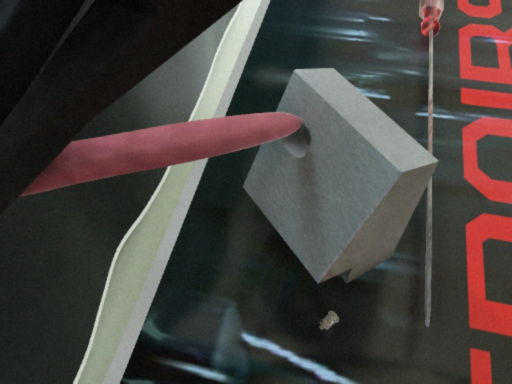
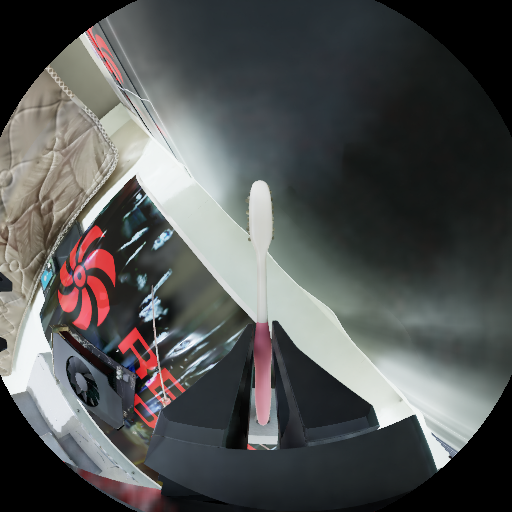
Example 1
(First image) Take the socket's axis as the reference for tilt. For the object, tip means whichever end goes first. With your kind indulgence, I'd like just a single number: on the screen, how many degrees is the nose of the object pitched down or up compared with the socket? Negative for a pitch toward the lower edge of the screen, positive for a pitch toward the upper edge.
+2°
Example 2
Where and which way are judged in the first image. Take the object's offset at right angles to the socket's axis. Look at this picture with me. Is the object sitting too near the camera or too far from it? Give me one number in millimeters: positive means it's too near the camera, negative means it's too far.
+4 mm
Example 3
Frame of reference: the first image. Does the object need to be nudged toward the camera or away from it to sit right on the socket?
Away from it
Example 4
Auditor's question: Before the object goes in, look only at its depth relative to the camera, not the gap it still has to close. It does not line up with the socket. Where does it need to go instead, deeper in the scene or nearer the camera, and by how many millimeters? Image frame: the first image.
Deeper in the scene, 4 mm
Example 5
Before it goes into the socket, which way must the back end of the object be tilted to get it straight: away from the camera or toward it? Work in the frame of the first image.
The back end must be tilted 2° toward the camera.
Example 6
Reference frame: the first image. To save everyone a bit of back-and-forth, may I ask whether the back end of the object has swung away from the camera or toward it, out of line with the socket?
Away
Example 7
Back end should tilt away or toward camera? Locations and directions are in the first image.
toward
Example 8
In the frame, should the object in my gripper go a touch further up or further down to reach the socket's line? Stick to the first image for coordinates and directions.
down
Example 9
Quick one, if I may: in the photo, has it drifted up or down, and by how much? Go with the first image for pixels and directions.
Up, 5 mm
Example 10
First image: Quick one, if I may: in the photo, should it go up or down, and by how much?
Down, 5 mm
